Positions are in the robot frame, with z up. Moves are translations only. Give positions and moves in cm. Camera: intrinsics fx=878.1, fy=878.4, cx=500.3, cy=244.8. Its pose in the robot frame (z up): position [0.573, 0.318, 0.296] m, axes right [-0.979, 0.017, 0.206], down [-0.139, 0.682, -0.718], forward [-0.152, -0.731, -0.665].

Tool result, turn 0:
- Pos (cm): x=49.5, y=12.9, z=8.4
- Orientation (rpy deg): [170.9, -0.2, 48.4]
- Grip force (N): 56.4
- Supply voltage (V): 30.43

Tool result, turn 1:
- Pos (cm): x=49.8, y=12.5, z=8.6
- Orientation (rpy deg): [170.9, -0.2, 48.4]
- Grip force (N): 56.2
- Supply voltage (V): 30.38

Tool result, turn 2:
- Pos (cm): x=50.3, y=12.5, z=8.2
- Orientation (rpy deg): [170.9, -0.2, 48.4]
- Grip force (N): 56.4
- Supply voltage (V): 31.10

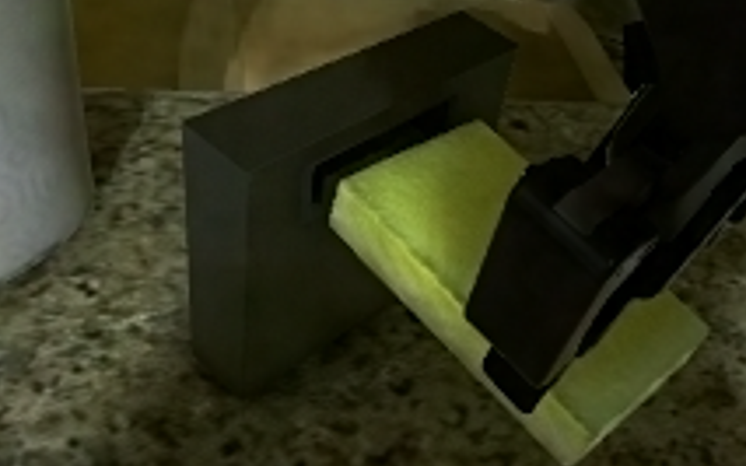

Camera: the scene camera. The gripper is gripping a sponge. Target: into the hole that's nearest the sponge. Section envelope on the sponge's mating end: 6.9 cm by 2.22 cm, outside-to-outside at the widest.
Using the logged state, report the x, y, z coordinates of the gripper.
x=50.3, y=12.5, z=8.2
